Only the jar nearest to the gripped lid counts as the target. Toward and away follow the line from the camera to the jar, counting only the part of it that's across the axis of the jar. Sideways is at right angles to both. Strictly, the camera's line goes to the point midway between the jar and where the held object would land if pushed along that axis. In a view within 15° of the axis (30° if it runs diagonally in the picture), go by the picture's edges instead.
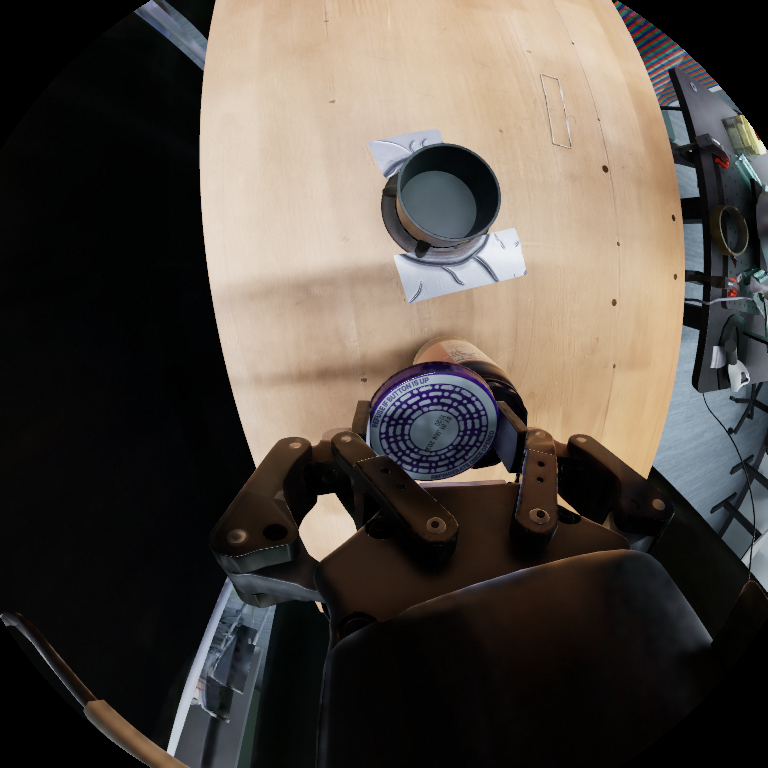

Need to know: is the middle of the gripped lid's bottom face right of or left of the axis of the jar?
left

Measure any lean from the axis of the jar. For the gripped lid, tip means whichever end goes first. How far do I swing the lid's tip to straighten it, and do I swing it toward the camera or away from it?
6°, away from the camera

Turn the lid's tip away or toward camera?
away

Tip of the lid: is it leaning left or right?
Right.

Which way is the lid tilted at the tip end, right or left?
Right

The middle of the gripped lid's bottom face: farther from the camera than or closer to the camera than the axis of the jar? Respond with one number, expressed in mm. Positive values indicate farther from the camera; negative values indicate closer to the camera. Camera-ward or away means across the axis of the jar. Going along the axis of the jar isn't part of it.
-36.5

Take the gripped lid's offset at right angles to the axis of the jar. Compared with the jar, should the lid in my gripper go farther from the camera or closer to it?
It should go farther from the camera.

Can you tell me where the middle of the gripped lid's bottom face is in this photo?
(432, 422)

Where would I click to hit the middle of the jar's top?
(485, 430)

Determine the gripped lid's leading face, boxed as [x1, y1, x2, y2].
[365, 360, 495, 471]

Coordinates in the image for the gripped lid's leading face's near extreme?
(401, 369)

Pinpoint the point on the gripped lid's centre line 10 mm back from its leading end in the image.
(435, 433)

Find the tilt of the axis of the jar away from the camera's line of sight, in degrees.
34°

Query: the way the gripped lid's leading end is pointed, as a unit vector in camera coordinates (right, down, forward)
[0.00, -0.45, 0.89]

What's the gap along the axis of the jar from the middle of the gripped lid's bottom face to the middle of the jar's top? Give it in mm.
25.8 mm

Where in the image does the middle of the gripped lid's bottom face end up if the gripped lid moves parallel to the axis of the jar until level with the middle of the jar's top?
(425, 402)

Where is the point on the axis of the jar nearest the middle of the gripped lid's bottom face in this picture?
(498, 452)
